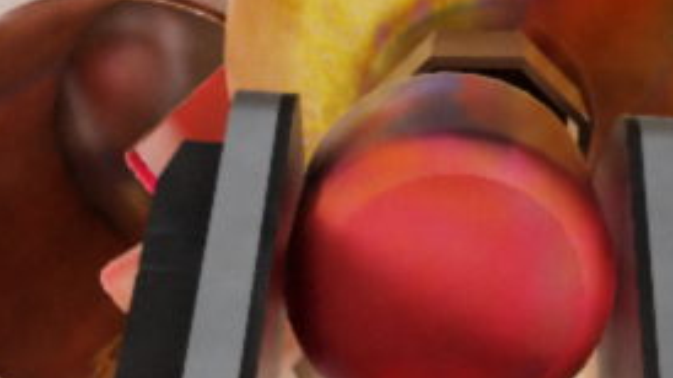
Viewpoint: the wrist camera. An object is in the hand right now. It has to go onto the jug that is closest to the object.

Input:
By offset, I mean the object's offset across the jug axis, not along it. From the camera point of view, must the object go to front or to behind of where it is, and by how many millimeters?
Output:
To front, 4 mm
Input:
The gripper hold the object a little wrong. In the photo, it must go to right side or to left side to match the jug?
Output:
Right side
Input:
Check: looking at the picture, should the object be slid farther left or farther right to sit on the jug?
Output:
Farther right
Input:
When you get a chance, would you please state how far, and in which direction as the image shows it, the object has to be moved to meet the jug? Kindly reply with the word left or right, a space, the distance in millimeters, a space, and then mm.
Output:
right 3 mm
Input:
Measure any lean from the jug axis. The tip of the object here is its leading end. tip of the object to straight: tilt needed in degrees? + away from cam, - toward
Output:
+4°
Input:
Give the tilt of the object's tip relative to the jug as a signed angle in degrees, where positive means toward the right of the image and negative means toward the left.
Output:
-4°
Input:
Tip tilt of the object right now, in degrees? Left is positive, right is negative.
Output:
+4°
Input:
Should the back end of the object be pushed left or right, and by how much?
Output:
Left, 4°
